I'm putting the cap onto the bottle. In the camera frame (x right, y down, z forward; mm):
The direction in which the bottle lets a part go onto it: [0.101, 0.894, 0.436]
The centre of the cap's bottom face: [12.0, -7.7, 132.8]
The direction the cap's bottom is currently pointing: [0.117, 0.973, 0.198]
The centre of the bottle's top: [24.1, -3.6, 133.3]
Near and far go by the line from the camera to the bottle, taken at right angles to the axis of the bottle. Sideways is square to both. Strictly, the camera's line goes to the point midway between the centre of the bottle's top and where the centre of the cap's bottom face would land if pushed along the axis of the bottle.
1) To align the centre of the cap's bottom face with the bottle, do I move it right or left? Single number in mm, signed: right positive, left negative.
11.7

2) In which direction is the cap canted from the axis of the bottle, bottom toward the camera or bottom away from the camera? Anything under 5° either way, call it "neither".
toward

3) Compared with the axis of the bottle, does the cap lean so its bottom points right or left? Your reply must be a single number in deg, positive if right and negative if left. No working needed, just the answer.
3
